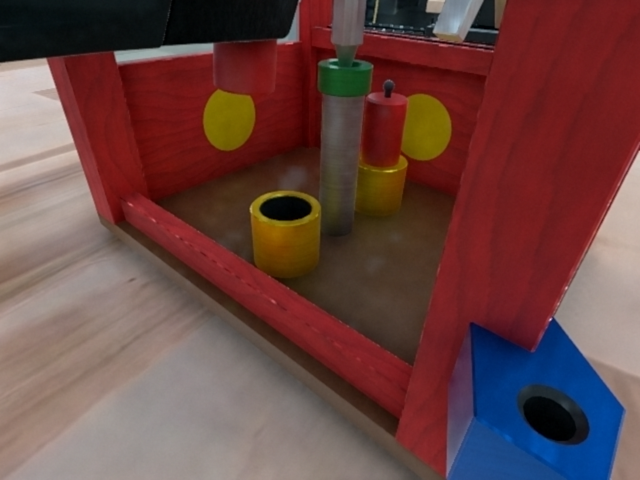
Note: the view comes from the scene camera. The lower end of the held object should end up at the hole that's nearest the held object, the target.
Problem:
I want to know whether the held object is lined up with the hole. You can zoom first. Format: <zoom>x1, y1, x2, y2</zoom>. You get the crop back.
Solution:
<zoom>130, 0, 410, 280</zoom>
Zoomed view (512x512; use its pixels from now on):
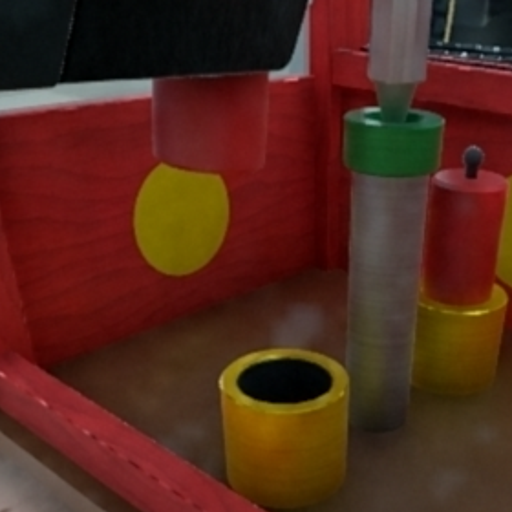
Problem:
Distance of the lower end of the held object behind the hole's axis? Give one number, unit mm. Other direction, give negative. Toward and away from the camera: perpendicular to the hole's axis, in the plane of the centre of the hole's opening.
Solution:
-0.8
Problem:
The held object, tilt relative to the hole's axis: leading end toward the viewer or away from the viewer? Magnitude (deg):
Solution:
Toward, 2.5 degrees
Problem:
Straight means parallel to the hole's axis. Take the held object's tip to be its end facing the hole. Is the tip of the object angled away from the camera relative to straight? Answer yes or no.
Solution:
no
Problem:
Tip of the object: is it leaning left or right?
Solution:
Left.
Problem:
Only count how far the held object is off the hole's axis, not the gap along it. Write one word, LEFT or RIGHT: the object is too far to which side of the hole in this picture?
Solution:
LEFT
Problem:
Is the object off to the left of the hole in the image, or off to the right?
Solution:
It's off to the left.
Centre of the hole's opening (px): [284, 377]
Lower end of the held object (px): [209, 163]
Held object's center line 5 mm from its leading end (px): [210, 121]
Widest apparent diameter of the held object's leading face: 112 px
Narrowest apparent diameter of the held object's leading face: 22 px
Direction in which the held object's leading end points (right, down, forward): [-0.11, 0.85, 0.51]
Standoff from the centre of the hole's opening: 32.3 mm
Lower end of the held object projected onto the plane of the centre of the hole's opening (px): [226, 382]
